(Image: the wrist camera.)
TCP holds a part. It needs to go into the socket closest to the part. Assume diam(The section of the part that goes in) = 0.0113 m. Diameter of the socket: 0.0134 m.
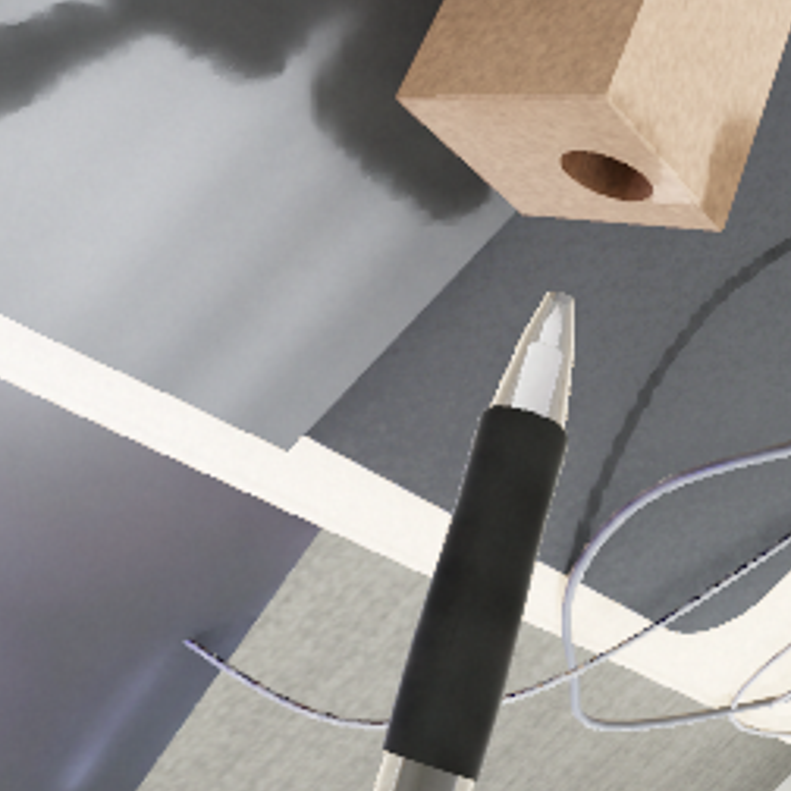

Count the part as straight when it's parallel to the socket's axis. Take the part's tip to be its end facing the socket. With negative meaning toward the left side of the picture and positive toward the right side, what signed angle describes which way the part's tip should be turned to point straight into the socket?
+5°

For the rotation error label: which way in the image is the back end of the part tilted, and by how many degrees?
Right, 5°

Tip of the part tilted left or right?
Left

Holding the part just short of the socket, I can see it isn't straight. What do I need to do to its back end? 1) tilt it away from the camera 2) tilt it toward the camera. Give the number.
1

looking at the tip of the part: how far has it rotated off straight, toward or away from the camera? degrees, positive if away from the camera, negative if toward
+6°

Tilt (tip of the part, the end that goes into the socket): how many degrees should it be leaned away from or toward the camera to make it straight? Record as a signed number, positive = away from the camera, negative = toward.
-6°
